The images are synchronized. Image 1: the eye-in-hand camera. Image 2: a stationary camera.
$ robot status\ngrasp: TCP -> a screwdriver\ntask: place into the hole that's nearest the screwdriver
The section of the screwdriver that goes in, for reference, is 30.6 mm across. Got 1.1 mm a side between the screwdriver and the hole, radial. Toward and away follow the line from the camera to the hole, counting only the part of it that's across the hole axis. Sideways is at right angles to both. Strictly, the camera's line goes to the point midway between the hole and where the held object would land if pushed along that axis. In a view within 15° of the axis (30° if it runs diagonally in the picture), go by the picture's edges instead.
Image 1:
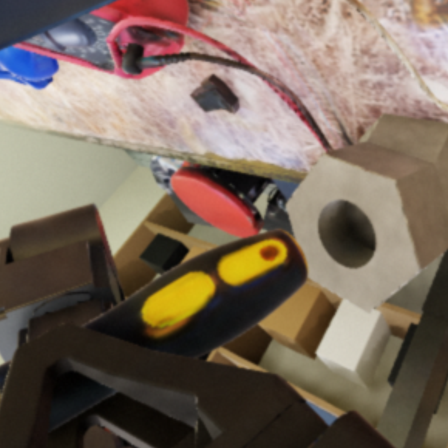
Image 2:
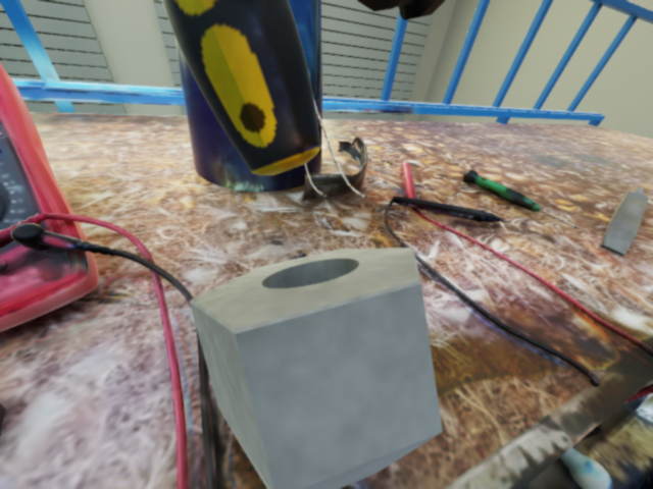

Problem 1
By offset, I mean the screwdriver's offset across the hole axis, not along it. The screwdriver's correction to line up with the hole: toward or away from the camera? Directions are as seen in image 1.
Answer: Away
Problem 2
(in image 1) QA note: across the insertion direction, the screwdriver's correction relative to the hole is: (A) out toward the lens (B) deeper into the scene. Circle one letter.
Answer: B
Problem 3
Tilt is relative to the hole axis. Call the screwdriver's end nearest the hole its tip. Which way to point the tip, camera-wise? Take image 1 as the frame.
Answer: Away from the camera.
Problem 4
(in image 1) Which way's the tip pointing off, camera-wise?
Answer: Toward the camera.
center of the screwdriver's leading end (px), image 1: (295, 254)
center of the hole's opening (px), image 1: (345, 234)
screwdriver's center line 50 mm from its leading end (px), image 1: (174, 318)
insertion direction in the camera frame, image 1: [0.62, -0.21, 0.76]
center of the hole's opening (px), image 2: (311, 271)
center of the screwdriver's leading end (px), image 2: (290, 169)
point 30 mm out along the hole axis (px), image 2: (292, 182)
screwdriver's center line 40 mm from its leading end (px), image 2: (234, 24)
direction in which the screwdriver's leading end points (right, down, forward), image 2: [0.32, 0.87, 0.36]
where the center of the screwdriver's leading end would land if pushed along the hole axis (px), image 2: (310, 269)
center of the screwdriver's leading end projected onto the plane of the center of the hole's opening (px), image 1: (347, 227)
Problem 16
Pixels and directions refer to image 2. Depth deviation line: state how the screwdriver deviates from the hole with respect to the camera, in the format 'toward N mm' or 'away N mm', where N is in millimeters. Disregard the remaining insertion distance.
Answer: away 3.6 mm
